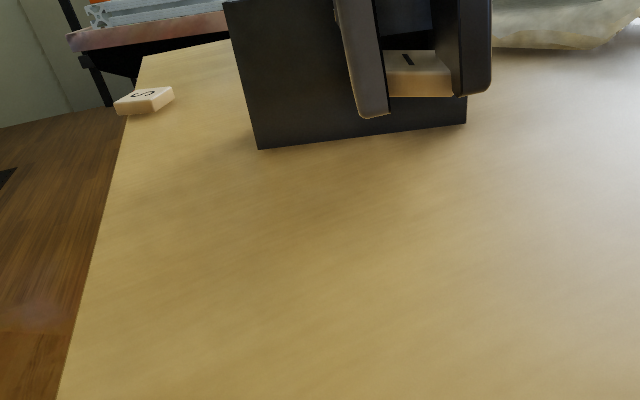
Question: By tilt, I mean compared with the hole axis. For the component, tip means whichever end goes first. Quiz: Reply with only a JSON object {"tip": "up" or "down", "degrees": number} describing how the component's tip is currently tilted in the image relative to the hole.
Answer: {"tip": "up", "degrees": 3}
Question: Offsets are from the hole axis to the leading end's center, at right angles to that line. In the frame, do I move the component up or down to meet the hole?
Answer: up
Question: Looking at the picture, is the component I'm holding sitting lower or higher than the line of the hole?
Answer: lower
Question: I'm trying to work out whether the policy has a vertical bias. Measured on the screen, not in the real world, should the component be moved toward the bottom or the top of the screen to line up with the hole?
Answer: Top
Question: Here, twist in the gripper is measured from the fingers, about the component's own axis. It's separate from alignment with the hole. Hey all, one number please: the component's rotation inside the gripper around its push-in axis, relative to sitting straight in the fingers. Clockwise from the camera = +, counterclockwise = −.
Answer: 14°
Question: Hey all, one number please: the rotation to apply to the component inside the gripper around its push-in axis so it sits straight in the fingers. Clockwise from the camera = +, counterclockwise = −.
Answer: -14°
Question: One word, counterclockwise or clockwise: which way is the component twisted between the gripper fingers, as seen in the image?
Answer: clockwise
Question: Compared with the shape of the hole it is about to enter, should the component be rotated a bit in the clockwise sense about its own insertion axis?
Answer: No
